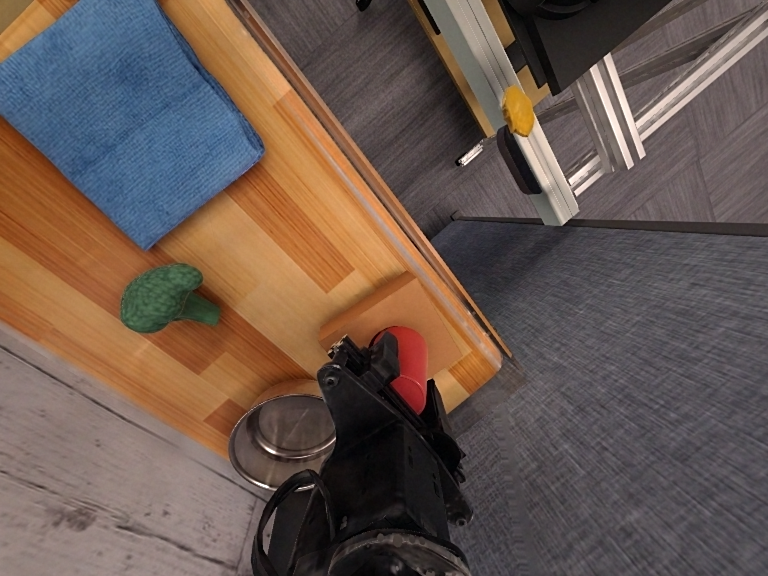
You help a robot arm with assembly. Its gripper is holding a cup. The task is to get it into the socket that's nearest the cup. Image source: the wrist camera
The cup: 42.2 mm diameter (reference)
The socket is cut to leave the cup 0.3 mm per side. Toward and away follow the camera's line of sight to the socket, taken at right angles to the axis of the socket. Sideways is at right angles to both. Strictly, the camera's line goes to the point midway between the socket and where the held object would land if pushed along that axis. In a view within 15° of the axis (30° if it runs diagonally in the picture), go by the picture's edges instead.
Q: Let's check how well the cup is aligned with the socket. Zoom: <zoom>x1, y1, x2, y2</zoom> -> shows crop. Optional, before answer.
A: <zoom>340, 270, 460, 390</zoom>
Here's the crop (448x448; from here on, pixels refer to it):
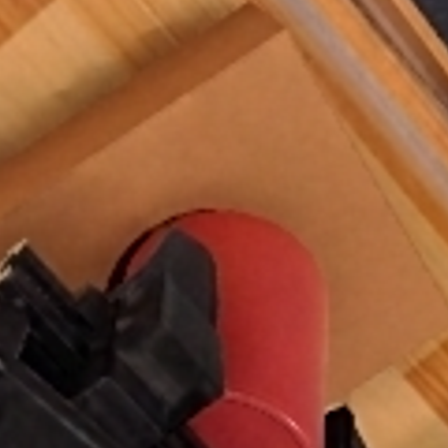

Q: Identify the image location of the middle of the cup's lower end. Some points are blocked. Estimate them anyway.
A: (224, 305)

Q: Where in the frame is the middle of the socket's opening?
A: (204, 303)

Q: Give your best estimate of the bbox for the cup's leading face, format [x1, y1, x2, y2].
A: [121, 209, 328, 395]

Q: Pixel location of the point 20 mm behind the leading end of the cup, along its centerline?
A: (221, 360)

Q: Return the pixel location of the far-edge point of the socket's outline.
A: (240, 381)

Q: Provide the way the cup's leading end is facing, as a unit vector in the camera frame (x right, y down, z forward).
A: [0.09, -0.28, 0.96]

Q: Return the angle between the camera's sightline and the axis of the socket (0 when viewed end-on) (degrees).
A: 32

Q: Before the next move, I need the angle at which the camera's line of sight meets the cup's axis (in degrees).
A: 30

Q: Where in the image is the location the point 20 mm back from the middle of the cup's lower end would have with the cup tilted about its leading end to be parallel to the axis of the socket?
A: (249, 359)

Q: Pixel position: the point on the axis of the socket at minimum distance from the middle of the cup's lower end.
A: (210, 317)

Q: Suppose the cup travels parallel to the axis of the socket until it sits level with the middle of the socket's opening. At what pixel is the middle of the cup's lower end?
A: (217, 291)

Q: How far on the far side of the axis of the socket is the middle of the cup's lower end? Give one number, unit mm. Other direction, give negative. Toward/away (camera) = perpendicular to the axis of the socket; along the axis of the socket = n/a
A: -1.3

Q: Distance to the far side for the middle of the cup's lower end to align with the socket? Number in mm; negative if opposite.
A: 1.3

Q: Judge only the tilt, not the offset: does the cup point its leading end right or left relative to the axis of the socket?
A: Right

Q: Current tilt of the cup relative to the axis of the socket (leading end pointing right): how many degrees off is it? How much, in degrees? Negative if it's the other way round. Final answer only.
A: 14
